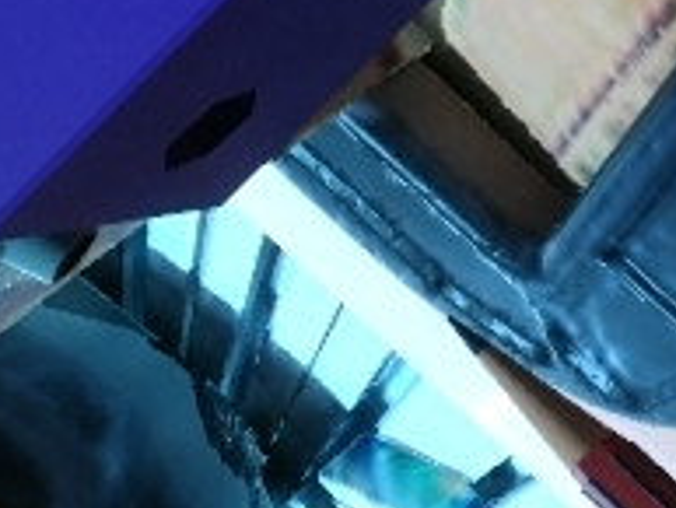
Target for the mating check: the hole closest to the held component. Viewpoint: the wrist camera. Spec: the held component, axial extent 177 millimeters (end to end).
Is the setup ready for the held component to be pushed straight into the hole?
No. Tilt the held component's back end 12° away from the camera, pivoting on its leading end. Move the held component 2 mm down in the image and 3 mm towards the camera. Then slide it straight in.
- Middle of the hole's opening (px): (211, 130)
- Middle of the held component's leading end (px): (448, 317)
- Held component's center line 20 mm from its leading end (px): (593, 452)
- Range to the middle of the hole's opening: 14.6 cm
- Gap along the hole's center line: 26 mm
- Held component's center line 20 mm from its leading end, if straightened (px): (596, 451)
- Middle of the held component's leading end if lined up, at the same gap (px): (431, 329)
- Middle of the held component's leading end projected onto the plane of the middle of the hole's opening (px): (234, 123)
